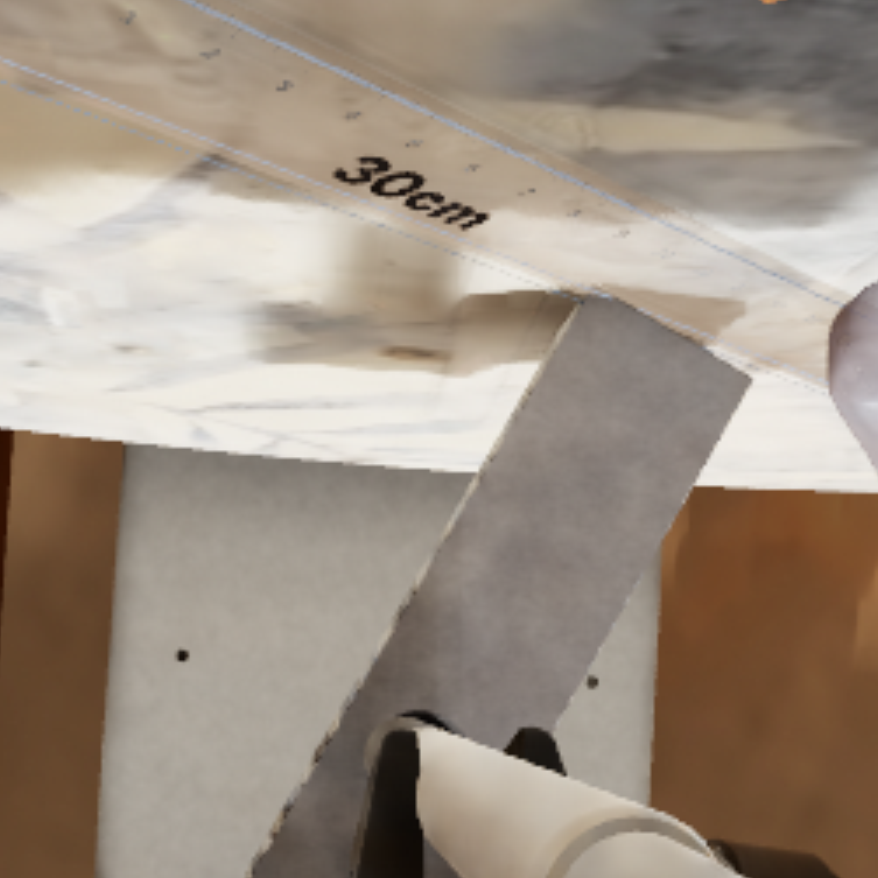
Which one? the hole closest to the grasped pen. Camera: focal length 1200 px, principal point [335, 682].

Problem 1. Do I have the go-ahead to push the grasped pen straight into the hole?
Not yet. Swing the grasped pen's back end 2° toward the top of the picture, pivoting on its leading end. Shift the grasped pen 3.9 mm right. Then slide it straight in.
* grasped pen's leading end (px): [401, 755]
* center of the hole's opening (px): [419, 765]
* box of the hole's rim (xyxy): [365, 711, 472, 818]
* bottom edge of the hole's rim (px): [419, 819]
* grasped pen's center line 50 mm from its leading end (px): [450, 788]
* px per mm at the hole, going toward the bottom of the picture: 6.1
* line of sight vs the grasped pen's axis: 8°
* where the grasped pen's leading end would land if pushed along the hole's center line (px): [395, 753]
